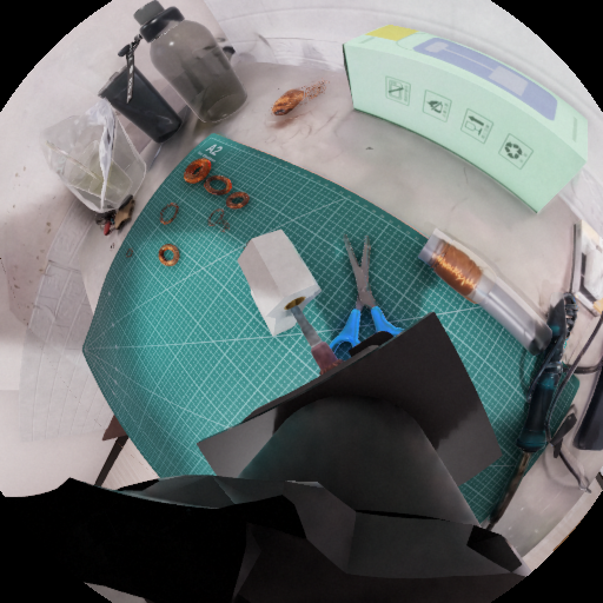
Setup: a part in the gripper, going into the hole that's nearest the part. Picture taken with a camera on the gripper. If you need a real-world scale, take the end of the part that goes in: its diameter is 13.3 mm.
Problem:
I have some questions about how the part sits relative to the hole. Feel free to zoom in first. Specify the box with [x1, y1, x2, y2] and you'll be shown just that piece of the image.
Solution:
[240, 260, 360, 380]
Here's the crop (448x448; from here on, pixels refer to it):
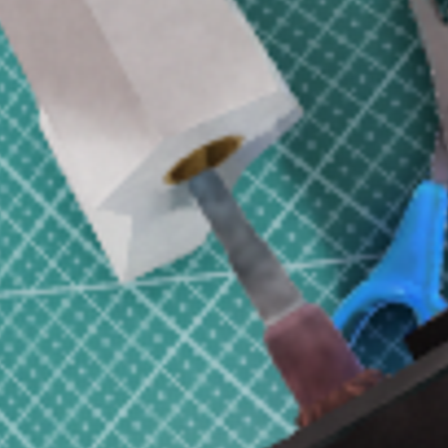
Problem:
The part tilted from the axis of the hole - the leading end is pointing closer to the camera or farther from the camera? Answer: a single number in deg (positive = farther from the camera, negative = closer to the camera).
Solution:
-7.3
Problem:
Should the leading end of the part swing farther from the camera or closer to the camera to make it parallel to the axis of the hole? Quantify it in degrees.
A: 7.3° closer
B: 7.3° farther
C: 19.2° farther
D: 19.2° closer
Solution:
B
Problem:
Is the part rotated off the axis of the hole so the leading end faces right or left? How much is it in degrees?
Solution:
left, 2.0°
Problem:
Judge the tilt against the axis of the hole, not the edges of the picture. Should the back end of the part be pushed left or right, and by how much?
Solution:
Left, 2.0°
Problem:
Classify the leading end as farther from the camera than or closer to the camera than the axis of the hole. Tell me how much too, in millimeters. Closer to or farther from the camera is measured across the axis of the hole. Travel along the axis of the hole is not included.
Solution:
Can't tell exactly from this view: probably between 9.0 mm closer and 4.0 mm farther. A closer look or another angle would help.
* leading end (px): [199, 174]
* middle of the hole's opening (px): [204, 160]
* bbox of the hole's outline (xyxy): [169, 138, 237, 181]
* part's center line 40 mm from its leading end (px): [315, 361]
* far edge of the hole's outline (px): [209, 169]
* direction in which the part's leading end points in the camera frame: [-0.52, -0.84, 0.15]
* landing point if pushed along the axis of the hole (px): [194, 166]
